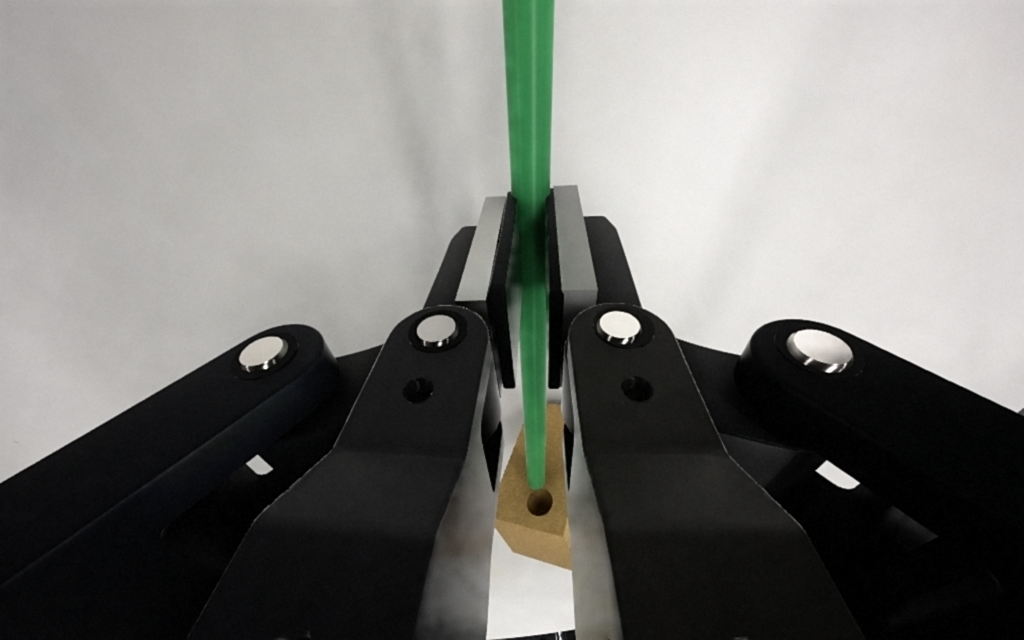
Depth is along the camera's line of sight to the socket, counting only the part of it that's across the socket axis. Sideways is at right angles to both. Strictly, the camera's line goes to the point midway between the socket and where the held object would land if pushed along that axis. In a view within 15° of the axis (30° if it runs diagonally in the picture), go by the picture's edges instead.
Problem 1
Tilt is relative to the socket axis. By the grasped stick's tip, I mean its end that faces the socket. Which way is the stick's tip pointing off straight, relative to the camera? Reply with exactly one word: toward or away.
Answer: away
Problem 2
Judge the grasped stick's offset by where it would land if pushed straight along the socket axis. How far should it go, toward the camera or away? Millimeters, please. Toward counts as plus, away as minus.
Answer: +7 mm
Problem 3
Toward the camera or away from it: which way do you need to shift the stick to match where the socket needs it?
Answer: Toward
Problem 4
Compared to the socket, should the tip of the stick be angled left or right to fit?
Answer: Right.
